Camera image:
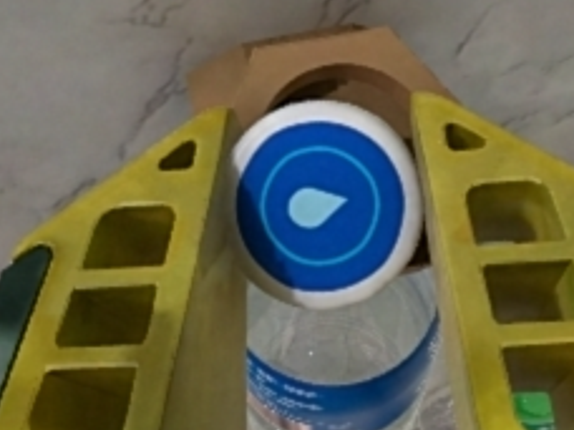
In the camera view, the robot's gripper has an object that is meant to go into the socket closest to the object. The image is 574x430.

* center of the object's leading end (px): [324, 196]
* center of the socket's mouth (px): [347, 149]
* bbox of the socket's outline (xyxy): [256, 64, 436, 240]
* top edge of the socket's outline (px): [345, 63]
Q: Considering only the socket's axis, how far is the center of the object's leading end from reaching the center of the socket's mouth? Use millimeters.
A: Can't tell exactly when looking along the axis: roughly 4 to 20 mm. A side view would settle it.
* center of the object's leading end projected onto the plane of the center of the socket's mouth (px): [319, 206]
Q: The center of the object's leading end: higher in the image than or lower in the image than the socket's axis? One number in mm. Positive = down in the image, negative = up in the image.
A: 10.3
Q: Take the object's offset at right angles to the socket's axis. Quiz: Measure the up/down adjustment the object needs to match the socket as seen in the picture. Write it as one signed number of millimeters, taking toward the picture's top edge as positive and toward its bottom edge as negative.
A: +10.3 mm
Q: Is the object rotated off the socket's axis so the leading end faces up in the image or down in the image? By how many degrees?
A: 15° up
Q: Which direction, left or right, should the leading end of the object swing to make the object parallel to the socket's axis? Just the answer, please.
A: left
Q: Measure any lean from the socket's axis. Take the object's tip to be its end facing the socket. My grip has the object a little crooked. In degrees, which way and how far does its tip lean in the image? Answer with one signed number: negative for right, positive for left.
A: -8°
